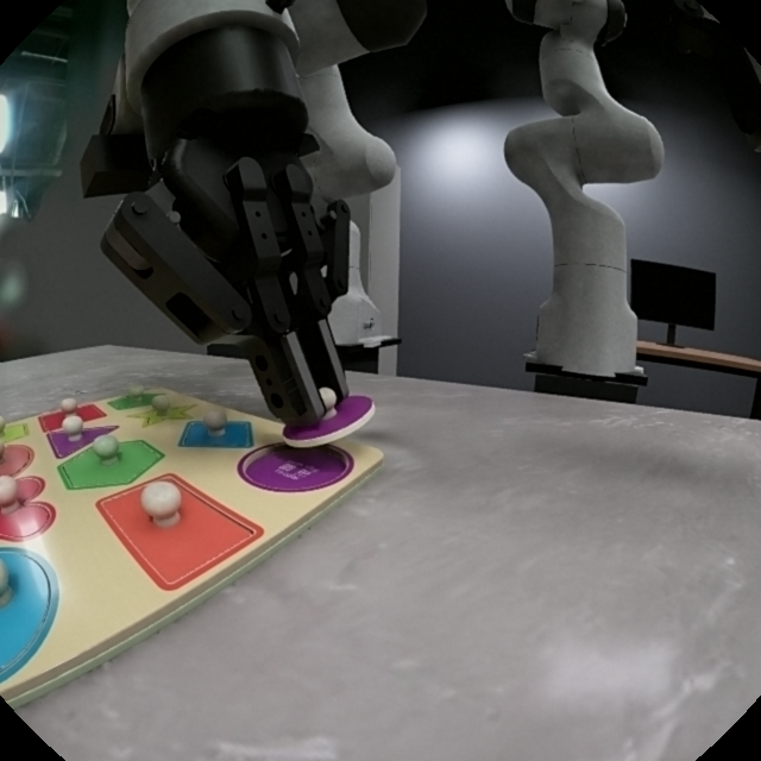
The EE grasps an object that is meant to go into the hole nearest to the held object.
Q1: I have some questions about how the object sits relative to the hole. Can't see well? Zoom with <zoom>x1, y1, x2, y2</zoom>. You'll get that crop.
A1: <zoom>200, 340, 480, 620</zoom>
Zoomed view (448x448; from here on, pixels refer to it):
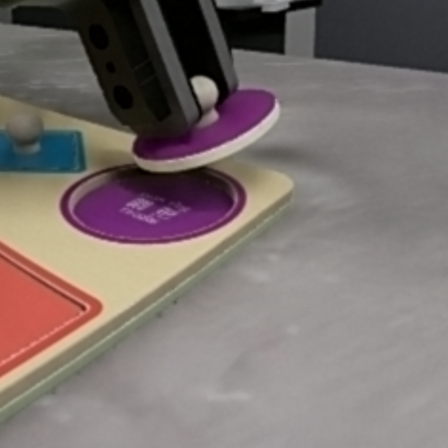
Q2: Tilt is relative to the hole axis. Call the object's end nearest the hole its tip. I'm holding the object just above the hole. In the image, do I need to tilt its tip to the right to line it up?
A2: No
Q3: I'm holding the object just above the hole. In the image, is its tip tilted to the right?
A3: Yes
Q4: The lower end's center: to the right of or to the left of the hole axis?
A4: right
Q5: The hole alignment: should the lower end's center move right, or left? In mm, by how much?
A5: left, 15 mm
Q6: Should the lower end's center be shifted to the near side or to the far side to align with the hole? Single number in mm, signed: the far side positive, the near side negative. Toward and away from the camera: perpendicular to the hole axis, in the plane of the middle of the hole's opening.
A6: -13
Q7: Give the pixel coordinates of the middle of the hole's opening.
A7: [152, 196]
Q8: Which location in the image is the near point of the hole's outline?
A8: [150, 238]
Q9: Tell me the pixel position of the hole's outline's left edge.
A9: [71, 198]
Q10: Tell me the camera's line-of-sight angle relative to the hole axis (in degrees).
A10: 65 degrees
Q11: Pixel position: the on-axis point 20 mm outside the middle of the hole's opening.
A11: [148, 123]
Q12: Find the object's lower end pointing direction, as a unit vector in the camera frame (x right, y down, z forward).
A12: [0.28, 0.92, 0.28]
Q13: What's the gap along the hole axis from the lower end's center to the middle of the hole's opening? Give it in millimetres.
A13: 13 mm
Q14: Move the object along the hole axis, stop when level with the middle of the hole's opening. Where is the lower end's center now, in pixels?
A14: [207, 175]
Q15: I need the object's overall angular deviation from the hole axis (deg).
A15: 18 degrees
